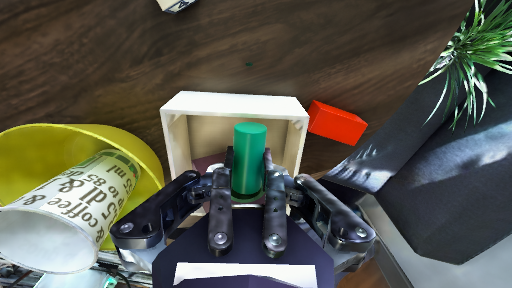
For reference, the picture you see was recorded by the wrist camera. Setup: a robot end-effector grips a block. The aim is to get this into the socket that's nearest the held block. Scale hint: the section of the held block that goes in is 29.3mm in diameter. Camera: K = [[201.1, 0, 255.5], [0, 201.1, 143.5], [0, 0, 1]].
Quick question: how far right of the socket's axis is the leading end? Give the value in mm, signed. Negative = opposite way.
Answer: 1.9
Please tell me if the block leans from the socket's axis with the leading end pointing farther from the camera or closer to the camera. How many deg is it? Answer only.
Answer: Closer, 5°
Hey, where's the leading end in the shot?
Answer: (246, 185)
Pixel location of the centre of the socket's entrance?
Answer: (244, 187)
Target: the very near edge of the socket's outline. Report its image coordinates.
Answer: (243, 199)
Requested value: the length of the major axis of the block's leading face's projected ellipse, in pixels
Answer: 29 px
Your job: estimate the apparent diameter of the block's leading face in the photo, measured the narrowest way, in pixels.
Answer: 17 px
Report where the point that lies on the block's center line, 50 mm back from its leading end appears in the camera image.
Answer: (248, 138)
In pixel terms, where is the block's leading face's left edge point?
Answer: (231, 185)
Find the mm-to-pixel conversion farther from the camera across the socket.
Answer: 0.7
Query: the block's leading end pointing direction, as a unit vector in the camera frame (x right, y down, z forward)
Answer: [-0.06, 0.91, 0.40]
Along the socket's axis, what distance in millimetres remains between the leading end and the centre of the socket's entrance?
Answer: 1.6 mm
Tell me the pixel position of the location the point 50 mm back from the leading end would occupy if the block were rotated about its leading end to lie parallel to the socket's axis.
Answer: (248, 140)
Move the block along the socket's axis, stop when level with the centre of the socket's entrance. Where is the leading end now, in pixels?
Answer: (246, 186)
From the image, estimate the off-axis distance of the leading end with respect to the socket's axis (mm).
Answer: 1.9 mm
